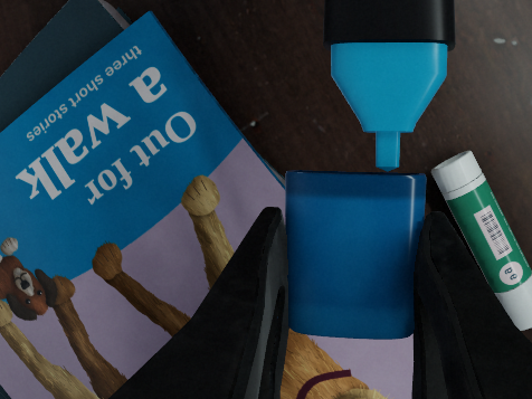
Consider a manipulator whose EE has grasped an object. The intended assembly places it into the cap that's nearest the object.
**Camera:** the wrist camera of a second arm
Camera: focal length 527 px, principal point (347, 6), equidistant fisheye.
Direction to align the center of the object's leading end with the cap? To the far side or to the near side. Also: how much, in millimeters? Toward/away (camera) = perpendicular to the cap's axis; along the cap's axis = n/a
Can't tell exactly from this view: probably between 16 mm to the near side and 4 mm to the far side. I'd look again from closer, or from another side.
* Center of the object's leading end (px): (387, 171)
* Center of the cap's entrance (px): (356, 173)
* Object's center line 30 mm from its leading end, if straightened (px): (389, 25)
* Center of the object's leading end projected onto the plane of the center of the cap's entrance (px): (387, 173)
